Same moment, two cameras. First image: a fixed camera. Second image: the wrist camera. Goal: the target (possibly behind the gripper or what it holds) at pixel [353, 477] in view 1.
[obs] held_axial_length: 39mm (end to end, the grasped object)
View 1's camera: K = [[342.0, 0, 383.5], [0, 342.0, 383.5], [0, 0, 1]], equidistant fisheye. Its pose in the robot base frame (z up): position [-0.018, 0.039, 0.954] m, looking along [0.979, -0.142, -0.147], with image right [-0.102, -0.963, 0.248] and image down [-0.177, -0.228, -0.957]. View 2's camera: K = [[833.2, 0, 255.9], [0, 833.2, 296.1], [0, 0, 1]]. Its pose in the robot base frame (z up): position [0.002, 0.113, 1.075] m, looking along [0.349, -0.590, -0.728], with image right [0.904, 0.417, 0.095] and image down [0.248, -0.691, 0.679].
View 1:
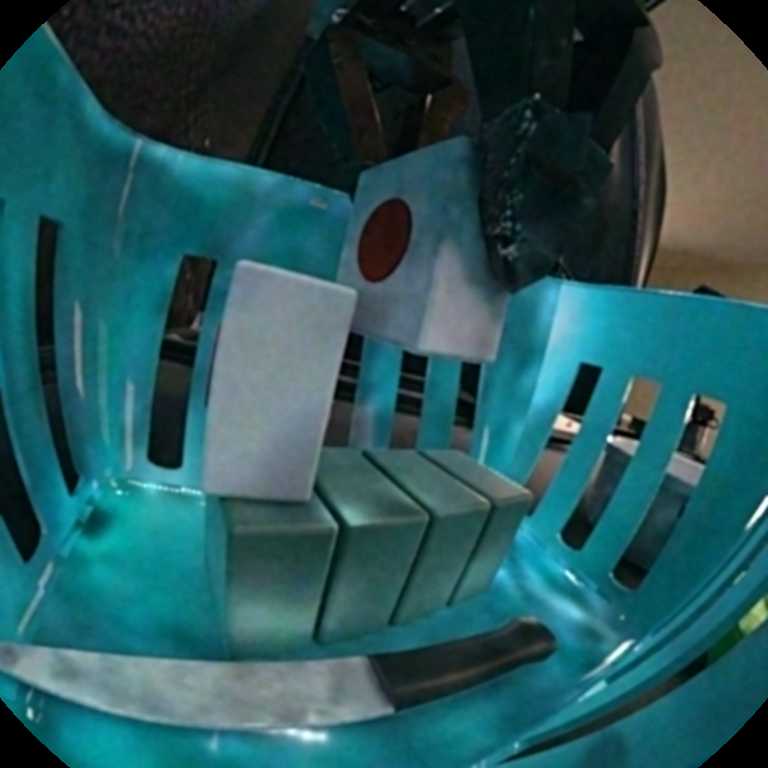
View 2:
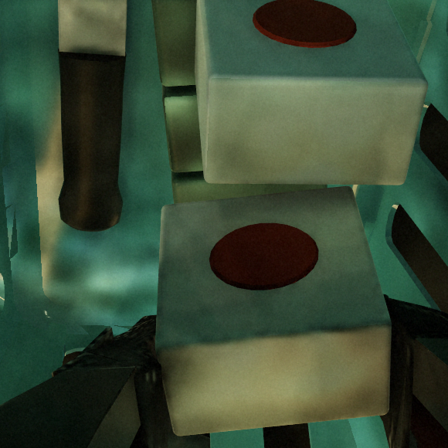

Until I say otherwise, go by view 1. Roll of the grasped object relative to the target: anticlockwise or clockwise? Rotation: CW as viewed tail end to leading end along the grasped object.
Anticlockwise
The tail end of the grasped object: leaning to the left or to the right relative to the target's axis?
Left
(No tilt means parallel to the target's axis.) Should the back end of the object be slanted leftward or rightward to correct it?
It should be slanted rightward.
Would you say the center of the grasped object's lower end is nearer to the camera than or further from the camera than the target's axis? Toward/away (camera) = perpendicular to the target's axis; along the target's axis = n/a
Further
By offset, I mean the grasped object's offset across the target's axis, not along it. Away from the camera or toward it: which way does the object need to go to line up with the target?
toward
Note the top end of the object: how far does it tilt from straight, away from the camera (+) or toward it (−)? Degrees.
-3.7°
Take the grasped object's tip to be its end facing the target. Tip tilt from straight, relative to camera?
3.7° away from the camera.
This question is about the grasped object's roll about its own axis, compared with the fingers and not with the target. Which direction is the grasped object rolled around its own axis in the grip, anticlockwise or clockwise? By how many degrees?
Anticlockwise, 2.4 degrees
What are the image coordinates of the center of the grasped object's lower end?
[402, 341]
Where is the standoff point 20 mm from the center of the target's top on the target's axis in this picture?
[374, 394]
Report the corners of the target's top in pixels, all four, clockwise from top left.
[289, 443], [355, 446], [433, 514], [349, 525]
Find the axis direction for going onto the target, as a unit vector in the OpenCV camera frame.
[-0.25, 0.96, 0.15]
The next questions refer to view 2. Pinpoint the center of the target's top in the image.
[249, 131]
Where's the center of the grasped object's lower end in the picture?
[260, 238]
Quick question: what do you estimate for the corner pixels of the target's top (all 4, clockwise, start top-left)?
[161, 96], [333, 84], [329, 164], [170, 176]
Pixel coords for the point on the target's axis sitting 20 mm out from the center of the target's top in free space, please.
[258, 185]
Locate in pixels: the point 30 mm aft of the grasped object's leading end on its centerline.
[273, 344]
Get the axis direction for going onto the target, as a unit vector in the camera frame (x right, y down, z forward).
[-0.09, -0.68, 0.73]
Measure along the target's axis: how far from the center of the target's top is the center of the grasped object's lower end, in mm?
32 mm
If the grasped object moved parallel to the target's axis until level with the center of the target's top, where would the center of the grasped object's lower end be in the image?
[246, 144]
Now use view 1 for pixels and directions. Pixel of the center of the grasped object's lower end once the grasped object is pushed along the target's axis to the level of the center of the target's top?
[366, 478]
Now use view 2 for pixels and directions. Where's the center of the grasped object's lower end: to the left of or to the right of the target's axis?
Left
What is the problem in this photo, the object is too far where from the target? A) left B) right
A
